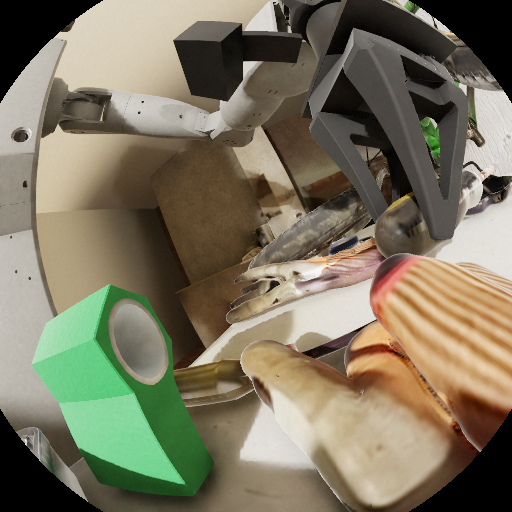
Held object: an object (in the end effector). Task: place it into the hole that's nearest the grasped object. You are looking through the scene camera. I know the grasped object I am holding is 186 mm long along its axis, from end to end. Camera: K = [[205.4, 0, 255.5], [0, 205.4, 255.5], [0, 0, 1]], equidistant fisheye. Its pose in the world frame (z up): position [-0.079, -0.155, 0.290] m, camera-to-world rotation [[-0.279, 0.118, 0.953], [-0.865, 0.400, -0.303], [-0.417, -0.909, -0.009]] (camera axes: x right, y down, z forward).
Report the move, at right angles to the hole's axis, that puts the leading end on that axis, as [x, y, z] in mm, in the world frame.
[-1.9, 0.5, 6.3]

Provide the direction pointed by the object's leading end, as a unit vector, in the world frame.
[0.25, 0.97, 0.00]

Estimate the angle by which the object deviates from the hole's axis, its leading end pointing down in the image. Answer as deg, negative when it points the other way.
+0.2

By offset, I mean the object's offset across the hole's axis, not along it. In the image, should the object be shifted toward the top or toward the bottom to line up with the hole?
Toward the top

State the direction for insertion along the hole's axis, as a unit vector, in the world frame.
[0.26, 0.97, 0.00]

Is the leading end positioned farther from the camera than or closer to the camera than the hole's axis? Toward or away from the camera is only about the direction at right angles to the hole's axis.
Farther

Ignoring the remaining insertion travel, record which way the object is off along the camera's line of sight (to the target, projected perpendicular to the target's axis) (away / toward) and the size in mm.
Away, 3.3 mm

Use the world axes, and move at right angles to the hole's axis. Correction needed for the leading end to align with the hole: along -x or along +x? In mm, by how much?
-x, 1.9 mm
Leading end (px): (383, 245)
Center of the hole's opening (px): (141, 340)
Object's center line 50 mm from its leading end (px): (441, 207)

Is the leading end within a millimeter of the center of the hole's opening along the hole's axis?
No
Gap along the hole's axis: 99.1 mm
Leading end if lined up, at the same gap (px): (380, 230)
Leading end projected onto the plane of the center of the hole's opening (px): (152, 352)
